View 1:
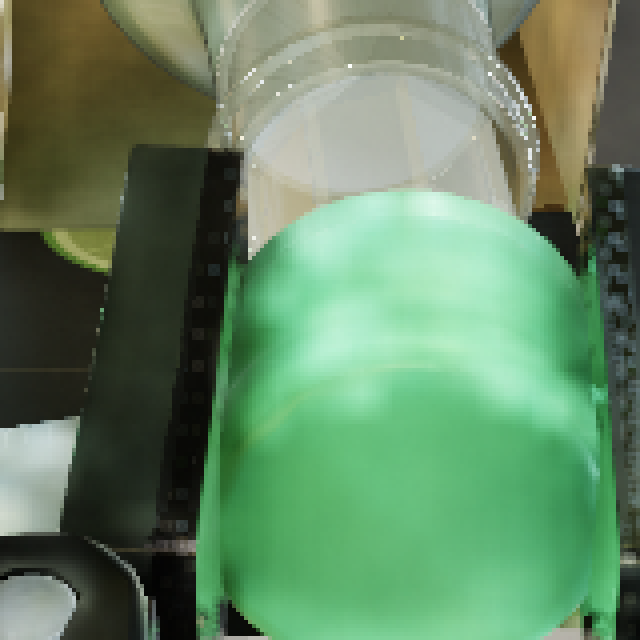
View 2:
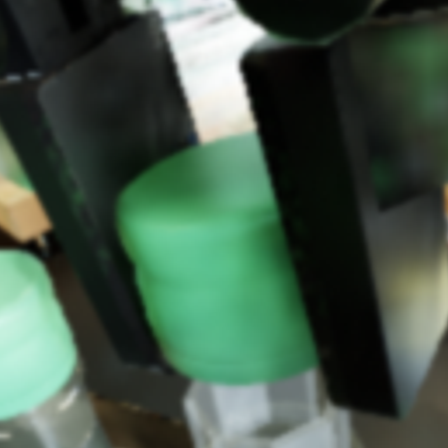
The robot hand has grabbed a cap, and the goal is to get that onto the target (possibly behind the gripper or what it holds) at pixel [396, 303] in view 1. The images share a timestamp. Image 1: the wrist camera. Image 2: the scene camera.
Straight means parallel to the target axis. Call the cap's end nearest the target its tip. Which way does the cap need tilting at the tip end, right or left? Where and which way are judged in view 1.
Left

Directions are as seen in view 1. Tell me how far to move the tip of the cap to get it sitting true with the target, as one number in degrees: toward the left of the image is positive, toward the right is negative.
6°

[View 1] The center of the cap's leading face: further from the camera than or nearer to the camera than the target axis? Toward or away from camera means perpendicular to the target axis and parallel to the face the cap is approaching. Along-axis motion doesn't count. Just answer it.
nearer

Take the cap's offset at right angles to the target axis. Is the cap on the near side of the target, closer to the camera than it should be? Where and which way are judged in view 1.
Yes

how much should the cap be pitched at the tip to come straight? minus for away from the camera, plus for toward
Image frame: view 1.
+2°

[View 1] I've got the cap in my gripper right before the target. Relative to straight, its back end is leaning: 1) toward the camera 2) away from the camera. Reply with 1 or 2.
1

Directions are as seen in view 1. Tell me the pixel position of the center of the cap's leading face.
[407, 348]

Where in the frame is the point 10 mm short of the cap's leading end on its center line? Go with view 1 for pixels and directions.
[407, 442]

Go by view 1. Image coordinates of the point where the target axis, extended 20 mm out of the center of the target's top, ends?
[429, 489]

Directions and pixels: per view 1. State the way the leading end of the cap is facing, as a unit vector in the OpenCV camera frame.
[-0.02, -0.47, 0.88]

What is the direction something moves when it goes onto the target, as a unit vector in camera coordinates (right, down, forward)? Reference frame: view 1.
[-0.12, -0.48, 0.87]

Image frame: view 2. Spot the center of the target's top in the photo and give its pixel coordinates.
[264, 388]

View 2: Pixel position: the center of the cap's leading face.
[264, 318]

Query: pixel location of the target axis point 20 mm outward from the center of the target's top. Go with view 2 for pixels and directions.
[241, 250]

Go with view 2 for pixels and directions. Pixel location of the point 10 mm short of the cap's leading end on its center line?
[245, 244]

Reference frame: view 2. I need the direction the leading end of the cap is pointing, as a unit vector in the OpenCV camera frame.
[0.24, 0.79, 0.56]

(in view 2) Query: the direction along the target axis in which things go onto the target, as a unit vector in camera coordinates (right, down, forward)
[0.16, 0.76, 0.63]

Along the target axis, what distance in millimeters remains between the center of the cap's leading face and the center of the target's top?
8.8 mm

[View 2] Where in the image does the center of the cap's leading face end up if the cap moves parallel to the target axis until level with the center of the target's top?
[272, 374]

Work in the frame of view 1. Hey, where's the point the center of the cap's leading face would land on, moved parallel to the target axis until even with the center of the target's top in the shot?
[393, 271]

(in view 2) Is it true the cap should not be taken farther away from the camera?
Yes

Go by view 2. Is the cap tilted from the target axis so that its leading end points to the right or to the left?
right
